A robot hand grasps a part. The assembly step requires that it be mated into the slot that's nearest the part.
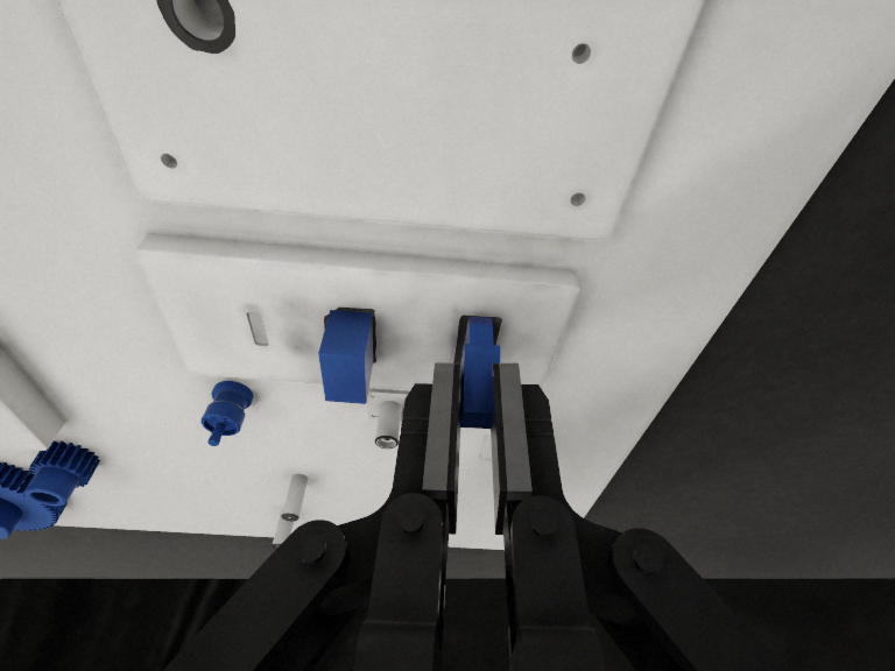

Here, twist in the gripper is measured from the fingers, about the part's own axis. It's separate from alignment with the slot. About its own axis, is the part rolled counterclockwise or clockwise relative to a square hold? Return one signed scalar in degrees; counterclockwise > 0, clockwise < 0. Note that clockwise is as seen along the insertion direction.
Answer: -6

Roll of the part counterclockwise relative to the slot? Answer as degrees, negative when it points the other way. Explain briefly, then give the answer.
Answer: Across its leading end, its midline runs from x=465, y=335 to x=487, y=336
Matched to the slot, that would run from x=465, y=334 to x=487, y=336
So it's rolled about 1° counterclockwise
So: 1

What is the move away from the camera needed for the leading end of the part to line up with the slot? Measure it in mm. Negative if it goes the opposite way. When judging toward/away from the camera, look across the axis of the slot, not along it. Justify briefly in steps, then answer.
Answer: Leading end at x=476, y=335, slot at x=475, y=345
Gap along the axis ≈ 1.7 mm
Pushed straight in, it lands at x=476, y=331
Its miss has a component of 13.4 px closer to the camera
Scale that way ≈ 2.31 px/mm
Offset = 13.4 / 2.31 = 5.8 mm
So: 5.8

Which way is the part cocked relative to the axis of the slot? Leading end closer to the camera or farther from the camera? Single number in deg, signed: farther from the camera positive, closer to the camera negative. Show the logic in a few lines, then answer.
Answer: If it were straight, the part would be seen about 46° from end-on
It's seen about 56° from end-on
Its back end leans 56 - 46 = 10° farther from the camera, so its leading end points closer to the camera
So: -10
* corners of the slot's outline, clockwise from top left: x=467, y=321, x=493, y=323, x=483, y=366, x=459, y=364
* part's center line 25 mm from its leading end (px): x=478, y=415
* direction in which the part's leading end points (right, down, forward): [0.02, -0.83, 0.56]
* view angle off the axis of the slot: 47 degrees
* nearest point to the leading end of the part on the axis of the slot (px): x=476, y=349
